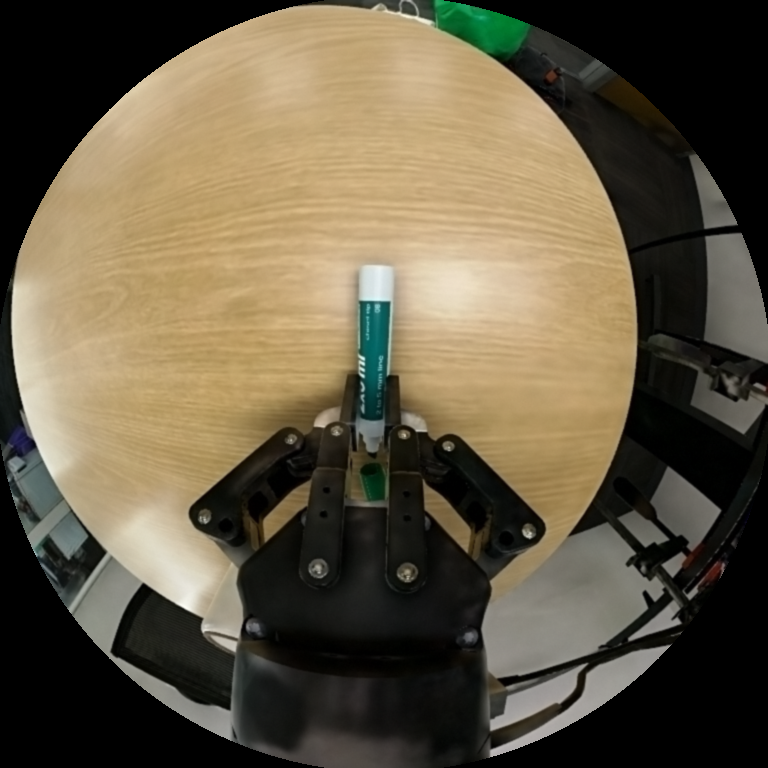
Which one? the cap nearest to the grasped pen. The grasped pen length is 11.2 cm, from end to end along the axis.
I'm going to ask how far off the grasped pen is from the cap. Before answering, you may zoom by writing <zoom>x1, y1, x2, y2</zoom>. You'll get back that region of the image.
<zoom>320, 410, 420, 510</zoom>
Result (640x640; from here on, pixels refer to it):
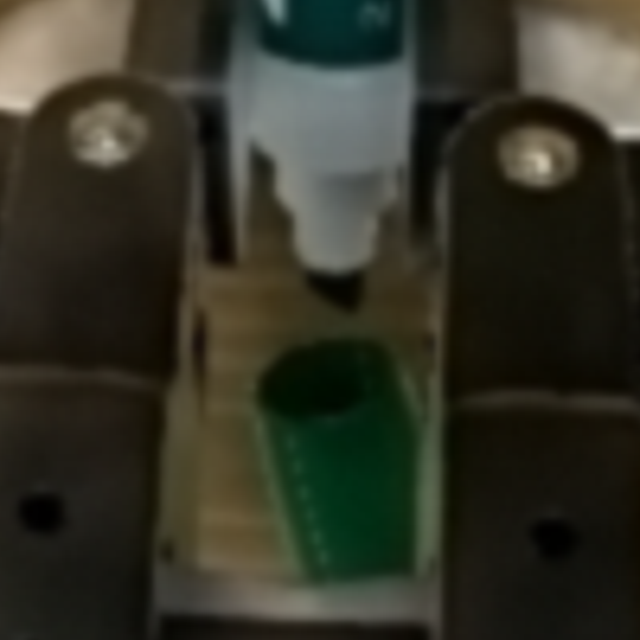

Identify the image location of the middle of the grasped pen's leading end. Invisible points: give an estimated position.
[343, 304]

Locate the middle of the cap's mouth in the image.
[324, 377]

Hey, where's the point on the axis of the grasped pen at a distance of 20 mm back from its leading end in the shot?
[347, 127]

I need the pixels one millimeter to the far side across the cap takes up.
5.6

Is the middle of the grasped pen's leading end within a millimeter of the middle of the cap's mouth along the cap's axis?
no

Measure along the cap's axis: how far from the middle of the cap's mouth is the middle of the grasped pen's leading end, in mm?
8.2 mm

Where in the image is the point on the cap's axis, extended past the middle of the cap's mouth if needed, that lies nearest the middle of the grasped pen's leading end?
[304, 313]

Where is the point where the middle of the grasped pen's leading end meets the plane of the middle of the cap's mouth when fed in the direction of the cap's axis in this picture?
[362, 369]

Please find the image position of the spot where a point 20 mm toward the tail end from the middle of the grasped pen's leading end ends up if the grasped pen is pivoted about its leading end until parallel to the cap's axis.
[293, 131]

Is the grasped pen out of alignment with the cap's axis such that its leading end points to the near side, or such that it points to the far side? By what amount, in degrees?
3° to the far side

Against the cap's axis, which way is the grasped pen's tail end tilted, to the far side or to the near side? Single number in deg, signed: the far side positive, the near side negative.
-3

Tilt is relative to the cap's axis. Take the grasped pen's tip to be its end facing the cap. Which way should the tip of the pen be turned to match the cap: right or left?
Right

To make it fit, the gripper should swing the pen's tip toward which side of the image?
Right
